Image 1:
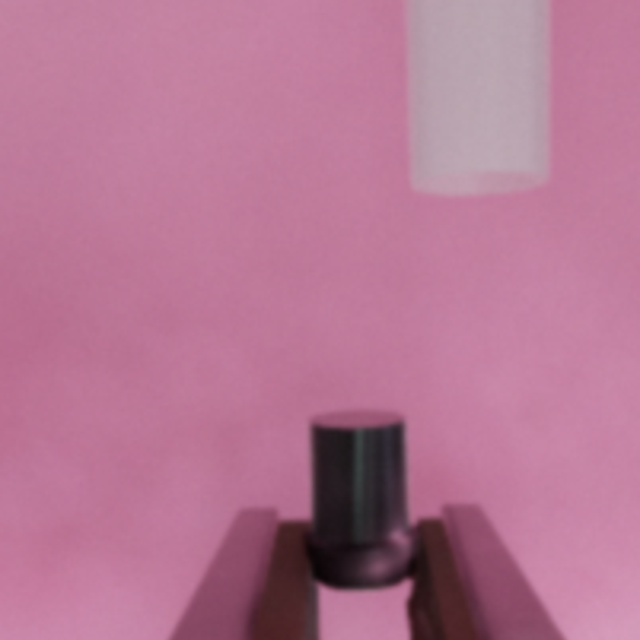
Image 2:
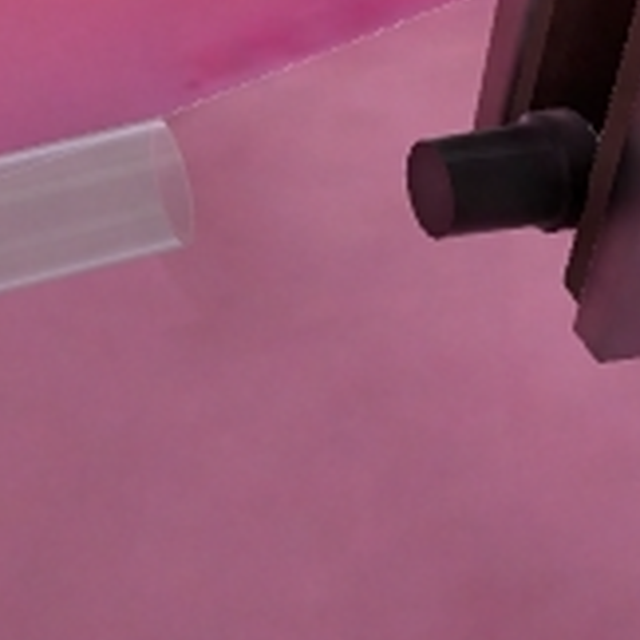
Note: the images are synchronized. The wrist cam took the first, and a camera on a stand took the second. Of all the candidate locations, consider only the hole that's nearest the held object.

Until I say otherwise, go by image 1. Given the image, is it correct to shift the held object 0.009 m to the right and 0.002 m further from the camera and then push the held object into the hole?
Not yet. Swing the held object's rear end 6° nearer to the camera, pivoting on its leading end. Then make that move, and push it straight in.
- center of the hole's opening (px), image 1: (479, 183)
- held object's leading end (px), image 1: (357, 418)
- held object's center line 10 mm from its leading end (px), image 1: (361, 550)
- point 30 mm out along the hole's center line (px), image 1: (484, 598)
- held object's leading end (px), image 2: (429, 189)
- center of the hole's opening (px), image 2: (171, 182)
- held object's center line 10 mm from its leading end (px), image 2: (557, 170)
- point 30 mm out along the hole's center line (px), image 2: (545, 90)
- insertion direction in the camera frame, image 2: [-0.96, 0.21, -0.19]
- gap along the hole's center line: 0.016 m
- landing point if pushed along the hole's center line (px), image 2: (217, 243)
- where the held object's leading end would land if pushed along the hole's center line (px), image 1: (347, 182)
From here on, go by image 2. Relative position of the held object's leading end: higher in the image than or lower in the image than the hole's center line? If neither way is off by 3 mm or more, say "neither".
lower
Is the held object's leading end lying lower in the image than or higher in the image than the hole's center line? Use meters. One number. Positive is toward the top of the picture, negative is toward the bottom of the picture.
-0.005
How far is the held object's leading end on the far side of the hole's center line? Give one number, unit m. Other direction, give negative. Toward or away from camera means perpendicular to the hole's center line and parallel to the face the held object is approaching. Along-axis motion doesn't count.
-0.008
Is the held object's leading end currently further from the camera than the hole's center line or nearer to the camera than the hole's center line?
nearer
